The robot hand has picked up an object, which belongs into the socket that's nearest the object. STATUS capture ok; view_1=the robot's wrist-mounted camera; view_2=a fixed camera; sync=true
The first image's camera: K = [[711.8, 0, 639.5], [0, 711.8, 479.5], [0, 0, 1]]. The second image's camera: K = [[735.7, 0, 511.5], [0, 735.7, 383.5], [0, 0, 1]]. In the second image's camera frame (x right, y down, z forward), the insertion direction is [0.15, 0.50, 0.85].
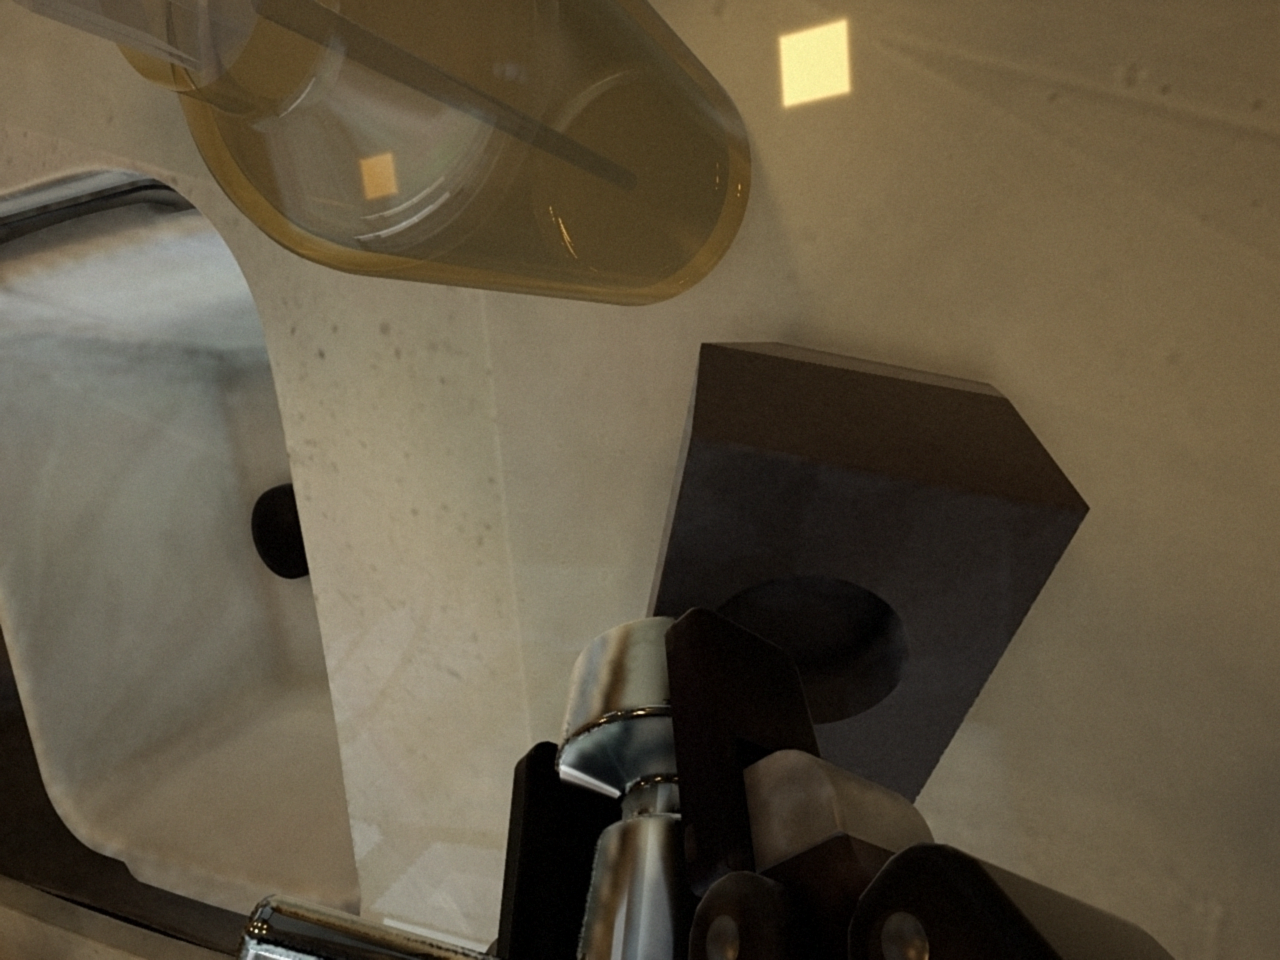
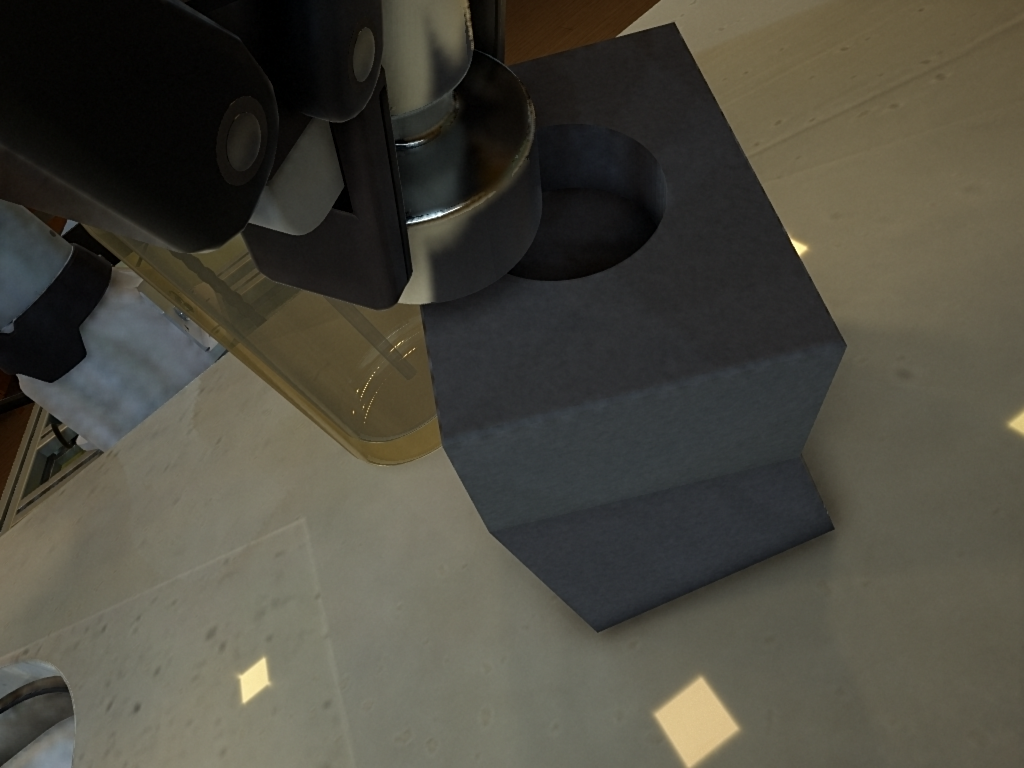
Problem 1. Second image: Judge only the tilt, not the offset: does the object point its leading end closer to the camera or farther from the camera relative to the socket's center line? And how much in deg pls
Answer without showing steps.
Farther, 3°

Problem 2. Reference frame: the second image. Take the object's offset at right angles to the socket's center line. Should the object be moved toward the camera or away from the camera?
away from the camera

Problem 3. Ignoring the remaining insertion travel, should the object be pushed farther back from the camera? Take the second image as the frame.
Yes.

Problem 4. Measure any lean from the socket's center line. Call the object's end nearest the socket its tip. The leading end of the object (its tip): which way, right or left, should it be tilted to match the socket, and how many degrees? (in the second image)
Right, 3°
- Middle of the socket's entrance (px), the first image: (802, 655)
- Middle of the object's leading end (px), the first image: (674, 685)
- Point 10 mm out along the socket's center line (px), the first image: (807, 699)
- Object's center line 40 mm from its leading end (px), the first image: (665, 940)
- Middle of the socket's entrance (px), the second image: (560, 196)
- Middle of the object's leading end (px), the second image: (432, 215)
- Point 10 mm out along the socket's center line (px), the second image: (554, 152)
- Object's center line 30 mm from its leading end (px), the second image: (388, 57)
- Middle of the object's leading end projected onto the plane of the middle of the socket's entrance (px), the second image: (443, 248)
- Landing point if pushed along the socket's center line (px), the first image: (677, 652)

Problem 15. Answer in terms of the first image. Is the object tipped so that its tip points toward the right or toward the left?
Its tip points toward the left.

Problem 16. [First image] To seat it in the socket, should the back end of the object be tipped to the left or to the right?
left
